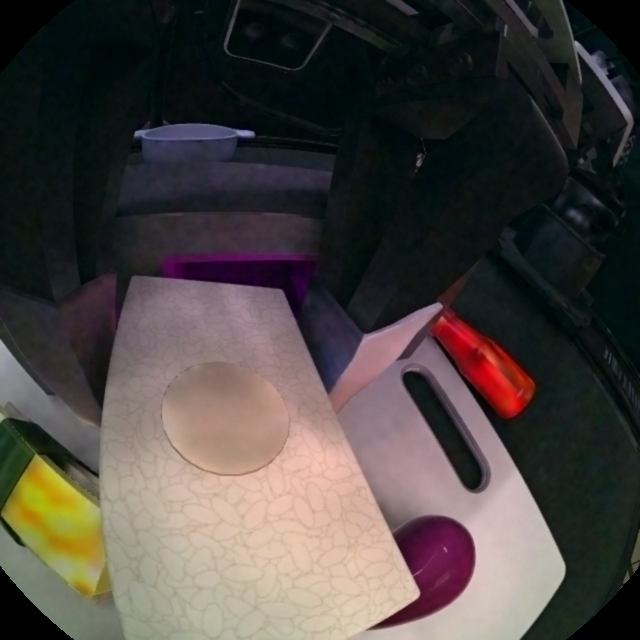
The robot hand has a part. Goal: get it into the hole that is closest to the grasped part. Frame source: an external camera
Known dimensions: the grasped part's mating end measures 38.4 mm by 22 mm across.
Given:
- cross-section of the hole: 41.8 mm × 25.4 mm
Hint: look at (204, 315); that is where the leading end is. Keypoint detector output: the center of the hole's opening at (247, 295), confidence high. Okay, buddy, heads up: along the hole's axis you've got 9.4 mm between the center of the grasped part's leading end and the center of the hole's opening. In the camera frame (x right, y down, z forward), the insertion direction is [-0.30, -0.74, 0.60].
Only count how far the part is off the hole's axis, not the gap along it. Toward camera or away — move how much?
4 mm away from the camera.
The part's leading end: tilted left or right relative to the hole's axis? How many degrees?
1° left
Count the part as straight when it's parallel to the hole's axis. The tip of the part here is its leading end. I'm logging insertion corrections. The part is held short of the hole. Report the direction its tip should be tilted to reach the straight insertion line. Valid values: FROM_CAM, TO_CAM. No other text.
TO_CAM
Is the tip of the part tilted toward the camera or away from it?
away
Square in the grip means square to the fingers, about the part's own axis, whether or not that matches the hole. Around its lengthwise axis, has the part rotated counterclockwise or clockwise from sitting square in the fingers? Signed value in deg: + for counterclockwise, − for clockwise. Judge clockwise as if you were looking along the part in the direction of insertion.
-1
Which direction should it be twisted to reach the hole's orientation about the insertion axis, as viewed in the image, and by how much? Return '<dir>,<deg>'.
counterclockwise,10
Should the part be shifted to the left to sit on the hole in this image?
No
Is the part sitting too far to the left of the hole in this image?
Yes
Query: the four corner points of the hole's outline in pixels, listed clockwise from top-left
(173, 263), (323, 260), (304, 319), (182, 327)
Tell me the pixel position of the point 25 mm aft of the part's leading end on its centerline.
(212, 396)
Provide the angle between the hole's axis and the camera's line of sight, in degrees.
44
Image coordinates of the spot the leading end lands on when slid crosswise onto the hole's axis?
(252, 318)
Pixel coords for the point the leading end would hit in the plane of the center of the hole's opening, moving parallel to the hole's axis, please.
(203, 290)
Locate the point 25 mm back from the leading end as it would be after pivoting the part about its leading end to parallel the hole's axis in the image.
(212, 403)
